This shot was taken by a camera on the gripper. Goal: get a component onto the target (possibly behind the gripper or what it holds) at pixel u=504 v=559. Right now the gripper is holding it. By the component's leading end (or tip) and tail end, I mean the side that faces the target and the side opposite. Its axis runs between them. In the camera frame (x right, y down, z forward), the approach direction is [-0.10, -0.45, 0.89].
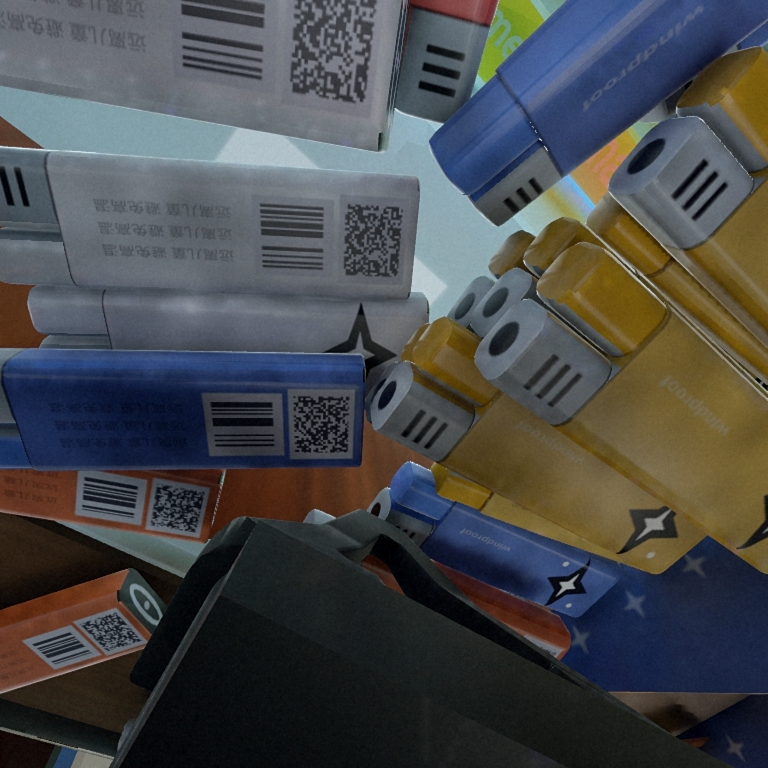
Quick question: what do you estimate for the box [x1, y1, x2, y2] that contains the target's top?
[365, 480, 626, 621]

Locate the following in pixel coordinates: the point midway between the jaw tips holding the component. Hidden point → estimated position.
[357, 567]

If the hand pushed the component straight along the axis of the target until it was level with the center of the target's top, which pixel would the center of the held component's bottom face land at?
[417, 576]

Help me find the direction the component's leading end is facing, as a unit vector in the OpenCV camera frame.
[-0.12, -0.29, 0.95]

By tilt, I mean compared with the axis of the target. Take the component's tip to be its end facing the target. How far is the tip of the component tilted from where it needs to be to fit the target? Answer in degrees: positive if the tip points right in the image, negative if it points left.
-3.7°

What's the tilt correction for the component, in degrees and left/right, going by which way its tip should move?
3.7° right

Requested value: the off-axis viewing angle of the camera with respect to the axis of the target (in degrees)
51.2 deg

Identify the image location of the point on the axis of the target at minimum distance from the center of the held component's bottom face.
[511, 576]

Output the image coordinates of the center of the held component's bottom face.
[421, 593]

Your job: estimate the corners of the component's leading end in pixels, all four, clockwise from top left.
[312, 503], [554, 610], [510, 667], [270, 573]

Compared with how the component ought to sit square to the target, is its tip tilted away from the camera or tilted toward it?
Away from the camera

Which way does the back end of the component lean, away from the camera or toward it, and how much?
Toward the camera, 8.7 degrees.
